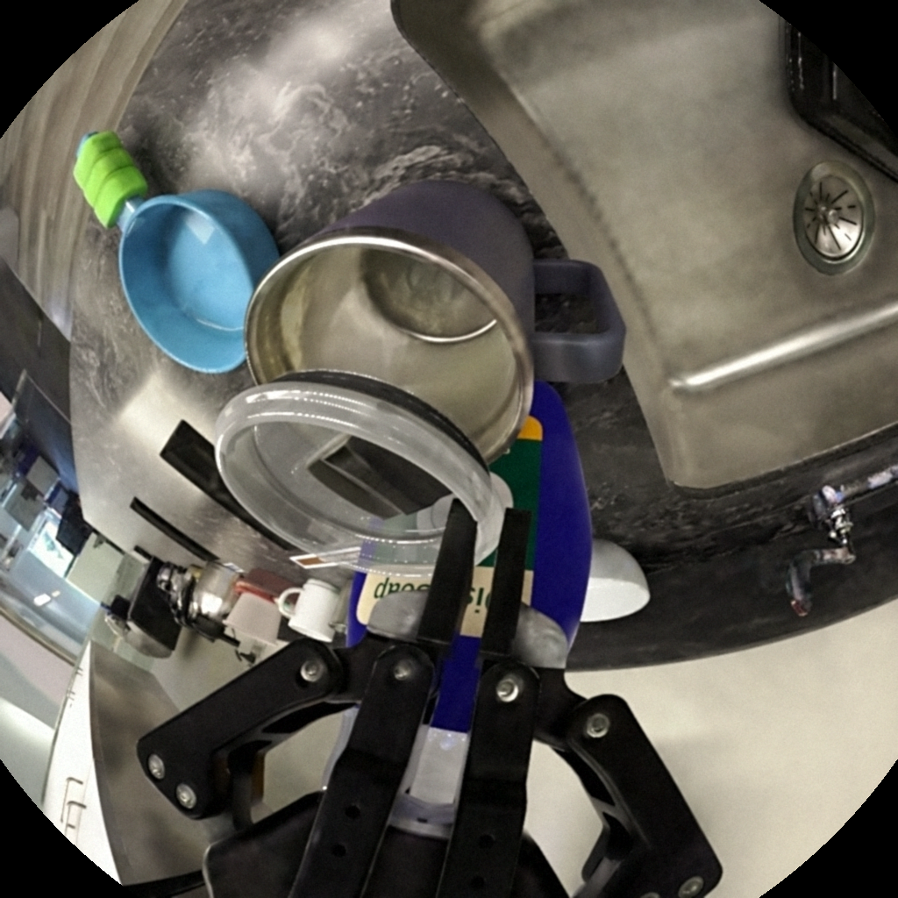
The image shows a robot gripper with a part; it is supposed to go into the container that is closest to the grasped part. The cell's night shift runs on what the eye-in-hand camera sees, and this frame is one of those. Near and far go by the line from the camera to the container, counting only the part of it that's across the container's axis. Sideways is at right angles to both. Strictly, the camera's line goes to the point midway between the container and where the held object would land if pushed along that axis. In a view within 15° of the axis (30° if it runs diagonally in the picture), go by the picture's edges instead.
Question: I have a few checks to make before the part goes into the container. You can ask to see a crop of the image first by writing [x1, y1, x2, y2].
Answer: [100, 140, 620, 660]
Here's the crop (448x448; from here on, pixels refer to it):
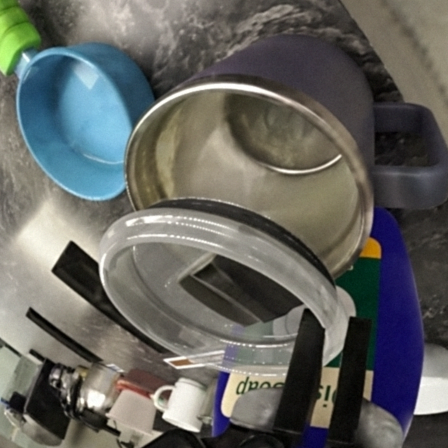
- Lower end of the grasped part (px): (227,281)
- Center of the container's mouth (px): (235,213)
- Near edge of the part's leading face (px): (265,210)
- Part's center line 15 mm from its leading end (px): (213,316)
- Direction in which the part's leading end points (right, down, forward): [0.18, -0.75, 0.64]
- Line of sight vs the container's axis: 45 degrees
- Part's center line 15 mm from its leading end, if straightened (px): (213,315)
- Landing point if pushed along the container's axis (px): (238,256)
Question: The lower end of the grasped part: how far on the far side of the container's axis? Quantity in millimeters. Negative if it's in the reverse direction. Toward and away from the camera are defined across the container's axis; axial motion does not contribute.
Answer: 20.4
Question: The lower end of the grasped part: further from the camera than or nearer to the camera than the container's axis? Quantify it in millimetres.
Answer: Further, 20.4 mm
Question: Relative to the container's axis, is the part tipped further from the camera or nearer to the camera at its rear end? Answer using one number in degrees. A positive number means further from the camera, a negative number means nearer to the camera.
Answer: 1
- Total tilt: 1 degree
